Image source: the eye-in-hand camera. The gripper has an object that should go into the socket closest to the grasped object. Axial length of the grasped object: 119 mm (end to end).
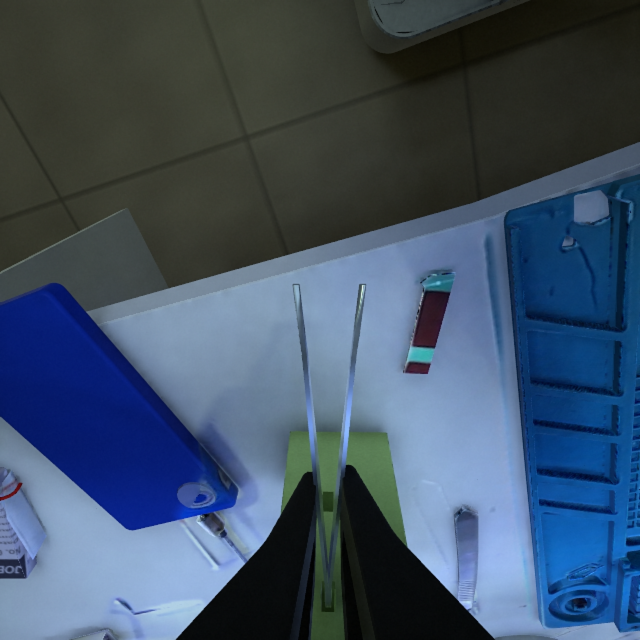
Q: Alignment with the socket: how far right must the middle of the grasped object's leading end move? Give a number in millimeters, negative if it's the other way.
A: 0.0
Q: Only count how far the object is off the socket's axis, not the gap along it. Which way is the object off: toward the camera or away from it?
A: Toward the camera, 1.6 mm.
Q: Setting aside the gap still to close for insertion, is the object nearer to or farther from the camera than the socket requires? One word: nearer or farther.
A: nearer
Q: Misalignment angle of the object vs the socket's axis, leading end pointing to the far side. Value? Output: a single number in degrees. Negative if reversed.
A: +4
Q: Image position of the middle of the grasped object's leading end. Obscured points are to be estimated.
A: [328, 599]
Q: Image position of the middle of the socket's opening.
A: [328, 596]
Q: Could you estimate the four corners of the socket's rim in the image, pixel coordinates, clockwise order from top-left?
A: [320, 581], [335, 581], [336, 612], [320, 611]
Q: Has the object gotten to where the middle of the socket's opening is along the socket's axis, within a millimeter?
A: yes
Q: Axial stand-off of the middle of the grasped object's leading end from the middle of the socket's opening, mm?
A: 0.9 mm
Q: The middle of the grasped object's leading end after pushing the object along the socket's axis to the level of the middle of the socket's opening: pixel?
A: [328, 601]
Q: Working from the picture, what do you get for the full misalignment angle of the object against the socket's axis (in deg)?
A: 4
